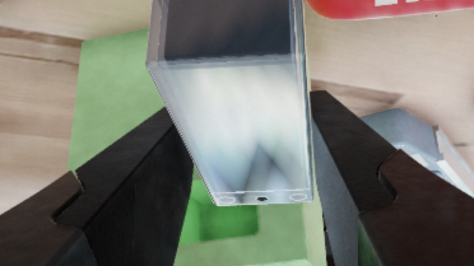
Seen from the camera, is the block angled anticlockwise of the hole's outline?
No
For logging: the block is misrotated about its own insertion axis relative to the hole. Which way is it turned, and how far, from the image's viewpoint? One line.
clockwise 2 degrees
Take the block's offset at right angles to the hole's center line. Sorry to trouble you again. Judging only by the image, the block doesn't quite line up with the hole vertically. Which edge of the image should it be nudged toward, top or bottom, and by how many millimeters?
Bottom, 1.2 mm
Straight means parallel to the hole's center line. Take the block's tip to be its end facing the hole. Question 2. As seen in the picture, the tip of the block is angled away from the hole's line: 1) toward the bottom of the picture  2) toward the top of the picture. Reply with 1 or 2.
1
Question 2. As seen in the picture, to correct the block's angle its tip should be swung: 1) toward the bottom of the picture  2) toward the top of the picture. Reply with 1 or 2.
2
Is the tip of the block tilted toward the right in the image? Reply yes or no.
no
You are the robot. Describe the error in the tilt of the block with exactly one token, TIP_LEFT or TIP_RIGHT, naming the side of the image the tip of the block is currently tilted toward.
TIP_LEFT
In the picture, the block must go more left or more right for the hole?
More left
